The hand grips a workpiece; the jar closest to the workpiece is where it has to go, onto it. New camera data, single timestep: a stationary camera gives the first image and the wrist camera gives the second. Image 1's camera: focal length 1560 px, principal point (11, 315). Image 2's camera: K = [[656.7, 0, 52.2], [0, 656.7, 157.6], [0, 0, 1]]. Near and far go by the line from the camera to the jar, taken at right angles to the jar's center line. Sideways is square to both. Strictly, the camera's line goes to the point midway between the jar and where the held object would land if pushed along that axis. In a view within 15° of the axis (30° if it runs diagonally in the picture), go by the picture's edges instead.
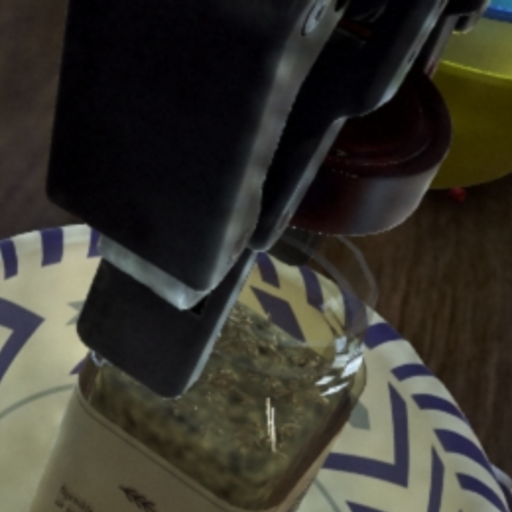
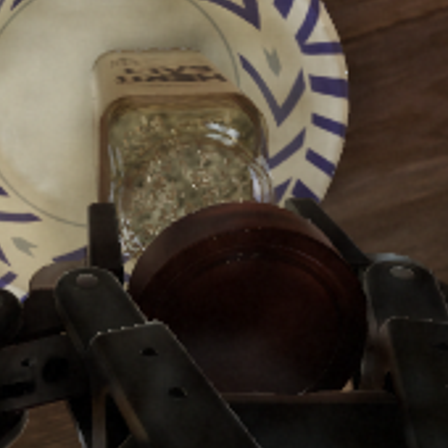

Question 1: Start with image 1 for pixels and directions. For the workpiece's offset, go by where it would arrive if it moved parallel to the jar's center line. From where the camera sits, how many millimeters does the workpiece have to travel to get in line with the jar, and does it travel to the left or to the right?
5.9 mm, to the right
